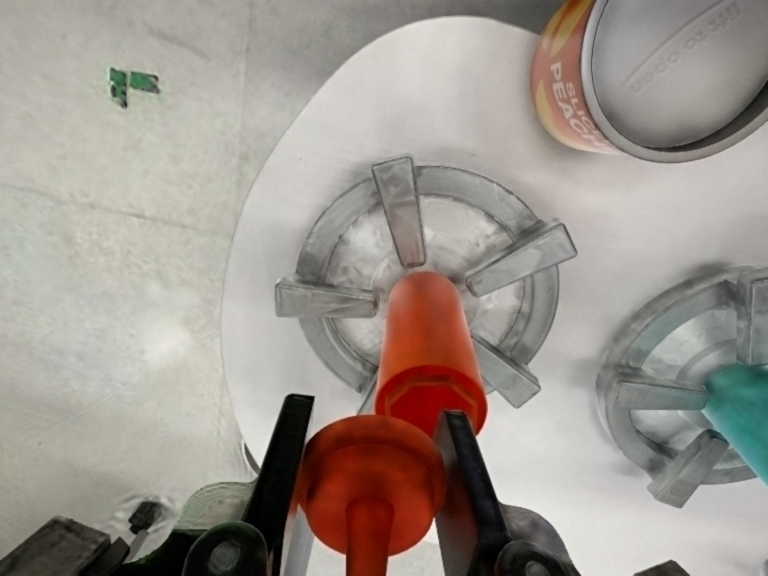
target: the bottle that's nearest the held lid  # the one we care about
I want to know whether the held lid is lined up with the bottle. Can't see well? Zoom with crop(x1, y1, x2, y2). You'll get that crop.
crop(220, 226, 570, 576)
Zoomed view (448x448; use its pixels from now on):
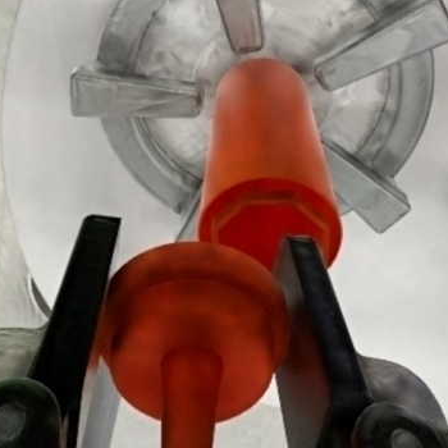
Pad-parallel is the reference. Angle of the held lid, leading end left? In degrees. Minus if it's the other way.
-1
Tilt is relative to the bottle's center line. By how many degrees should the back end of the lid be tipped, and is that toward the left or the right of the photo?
4°, toward the left.
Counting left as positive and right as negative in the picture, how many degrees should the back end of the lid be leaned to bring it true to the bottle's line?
4°
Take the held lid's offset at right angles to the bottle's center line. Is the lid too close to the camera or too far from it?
Too close
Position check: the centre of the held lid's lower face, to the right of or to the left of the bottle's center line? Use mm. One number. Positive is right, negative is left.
-16
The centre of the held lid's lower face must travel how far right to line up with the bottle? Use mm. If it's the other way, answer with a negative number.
+16
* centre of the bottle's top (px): (270, 248)
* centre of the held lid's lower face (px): (193, 315)
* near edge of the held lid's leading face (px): (191, 237)
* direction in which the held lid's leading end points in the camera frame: [-0.02, -0.35, 0.93]
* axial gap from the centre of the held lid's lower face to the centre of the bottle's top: 25 mm
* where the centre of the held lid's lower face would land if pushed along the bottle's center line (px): (202, 229)
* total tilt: 4°
